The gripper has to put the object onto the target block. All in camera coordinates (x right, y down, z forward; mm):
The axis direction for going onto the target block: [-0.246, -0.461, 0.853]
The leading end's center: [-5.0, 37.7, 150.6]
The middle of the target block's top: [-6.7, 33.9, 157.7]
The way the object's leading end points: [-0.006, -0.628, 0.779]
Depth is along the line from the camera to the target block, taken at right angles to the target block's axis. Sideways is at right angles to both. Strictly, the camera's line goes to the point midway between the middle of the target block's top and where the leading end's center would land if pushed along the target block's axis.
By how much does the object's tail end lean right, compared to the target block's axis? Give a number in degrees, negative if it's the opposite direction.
-15.7

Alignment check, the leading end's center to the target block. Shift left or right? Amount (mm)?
Right, 0.3 mm

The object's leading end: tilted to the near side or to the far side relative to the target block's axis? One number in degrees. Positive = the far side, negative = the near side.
-7.5
